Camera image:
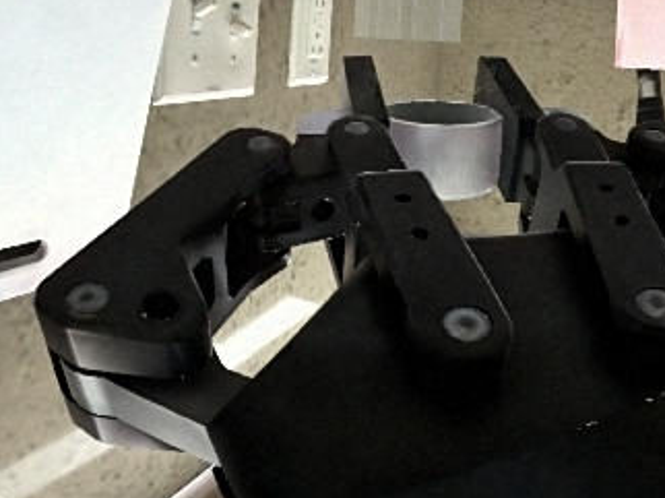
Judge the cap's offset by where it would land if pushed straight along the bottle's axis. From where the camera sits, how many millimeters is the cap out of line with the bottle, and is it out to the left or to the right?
8.5 mm, to the right
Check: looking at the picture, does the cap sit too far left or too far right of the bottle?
Too far right
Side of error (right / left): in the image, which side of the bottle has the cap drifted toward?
Right
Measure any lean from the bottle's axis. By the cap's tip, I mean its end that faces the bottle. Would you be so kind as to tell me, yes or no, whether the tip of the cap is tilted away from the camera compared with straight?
No
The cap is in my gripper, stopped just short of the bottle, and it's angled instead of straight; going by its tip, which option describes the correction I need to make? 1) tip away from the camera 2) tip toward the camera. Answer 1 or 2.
1
